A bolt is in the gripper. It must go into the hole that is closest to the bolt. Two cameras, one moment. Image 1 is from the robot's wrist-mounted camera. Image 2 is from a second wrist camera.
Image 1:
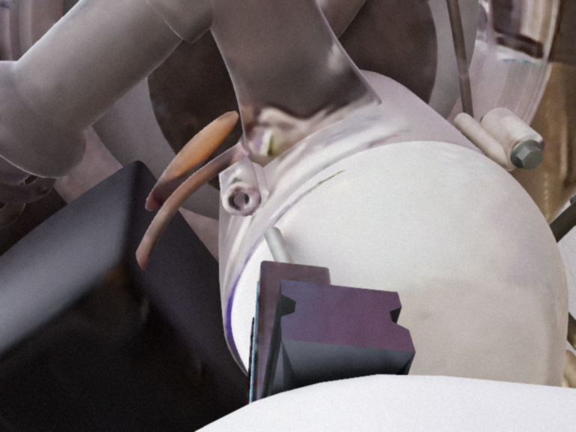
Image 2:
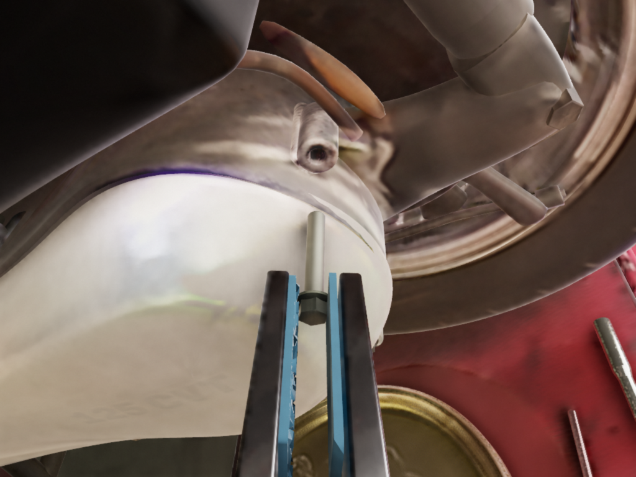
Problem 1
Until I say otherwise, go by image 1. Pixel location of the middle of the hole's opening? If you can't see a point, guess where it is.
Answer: (242, 201)
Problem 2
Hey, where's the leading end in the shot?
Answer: (271, 233)
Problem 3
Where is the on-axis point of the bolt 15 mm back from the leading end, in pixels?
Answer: (283, 258)
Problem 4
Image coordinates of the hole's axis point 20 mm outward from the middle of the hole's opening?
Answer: (246, 231)
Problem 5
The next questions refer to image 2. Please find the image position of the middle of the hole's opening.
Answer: (317, 156)
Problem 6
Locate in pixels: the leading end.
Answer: (316, 215)
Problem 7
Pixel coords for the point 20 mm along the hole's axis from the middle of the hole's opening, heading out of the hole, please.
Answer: (314, 192)
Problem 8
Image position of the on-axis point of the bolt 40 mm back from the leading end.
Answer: (313, 319)
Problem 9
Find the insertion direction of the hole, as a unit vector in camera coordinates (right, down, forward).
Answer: [0.05, -0.69, 0.72]
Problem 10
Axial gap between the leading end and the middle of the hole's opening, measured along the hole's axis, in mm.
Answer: 22.0 mm
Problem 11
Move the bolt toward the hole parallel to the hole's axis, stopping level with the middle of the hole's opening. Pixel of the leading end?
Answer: (319, 176)
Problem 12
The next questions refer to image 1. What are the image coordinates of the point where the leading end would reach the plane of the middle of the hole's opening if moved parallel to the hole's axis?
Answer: (264, 199)
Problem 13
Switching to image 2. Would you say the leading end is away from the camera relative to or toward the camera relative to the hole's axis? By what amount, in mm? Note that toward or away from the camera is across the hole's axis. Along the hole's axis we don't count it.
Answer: away, 8.5 mm
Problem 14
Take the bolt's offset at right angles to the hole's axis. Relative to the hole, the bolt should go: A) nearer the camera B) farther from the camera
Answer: A
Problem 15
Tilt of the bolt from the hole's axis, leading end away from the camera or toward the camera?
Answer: toward
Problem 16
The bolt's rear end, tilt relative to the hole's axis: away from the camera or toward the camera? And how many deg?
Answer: away, 7°
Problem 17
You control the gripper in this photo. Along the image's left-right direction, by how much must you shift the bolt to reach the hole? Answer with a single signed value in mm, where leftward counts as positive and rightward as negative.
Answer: +1.3 mm
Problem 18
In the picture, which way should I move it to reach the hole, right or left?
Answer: left
